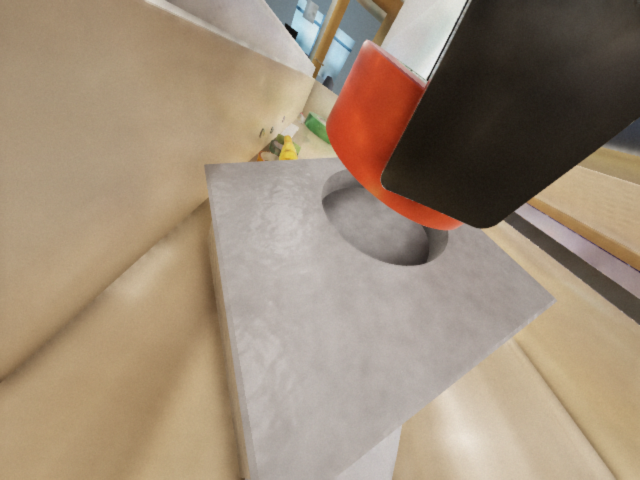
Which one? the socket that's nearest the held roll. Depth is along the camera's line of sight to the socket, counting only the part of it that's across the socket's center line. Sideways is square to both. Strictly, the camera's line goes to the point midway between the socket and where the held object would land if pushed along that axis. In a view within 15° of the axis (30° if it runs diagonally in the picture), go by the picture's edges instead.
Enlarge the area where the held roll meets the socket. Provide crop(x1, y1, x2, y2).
crop(250, 20, 580, 350)
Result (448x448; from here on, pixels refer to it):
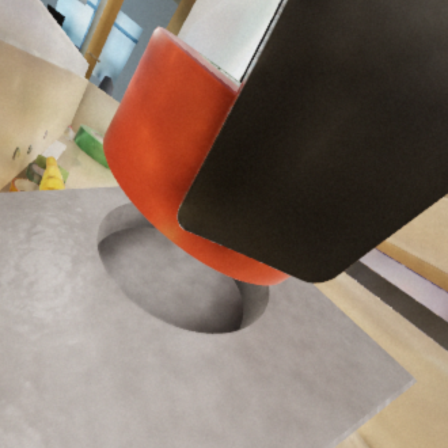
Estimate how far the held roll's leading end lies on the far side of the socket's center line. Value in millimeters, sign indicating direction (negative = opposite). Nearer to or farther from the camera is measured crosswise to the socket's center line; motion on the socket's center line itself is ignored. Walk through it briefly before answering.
Leading end at (199, 197), socket at (183, 254)
Gap along the axis ≈ 18.0 mm
Pushed straight in, it lands at (167, 252)
Its miss has a component of 5.9 px towards the camera
Scale that way ≈ 2.06 px/mm
Offset = 5.9 / 2.06 = 2.9 mm
So: -2.9
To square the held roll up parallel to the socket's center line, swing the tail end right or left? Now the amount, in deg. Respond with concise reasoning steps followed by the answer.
Leading end at (199, 197)
10 mm back along its center line: (232, 158)
If it were straight, that would be at (223, 154)
The difference has a component of 10.0 px right
At about 4.88 px/mm, that's 10.0 / 4.88 = 2.0 mm
Its tail end leans asin(2.0 / 10) = 12° that way, so its leading end points left
So: 12° left
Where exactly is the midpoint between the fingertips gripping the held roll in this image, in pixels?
(230, 202)
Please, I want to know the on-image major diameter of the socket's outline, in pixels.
186
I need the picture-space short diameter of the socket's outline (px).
114
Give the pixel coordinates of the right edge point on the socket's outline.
(270, 300)
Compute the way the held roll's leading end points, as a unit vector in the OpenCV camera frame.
[-0.42, 0.55, 0.73]
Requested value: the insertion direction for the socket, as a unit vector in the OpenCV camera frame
[-0.19, 0.59, 0.78]
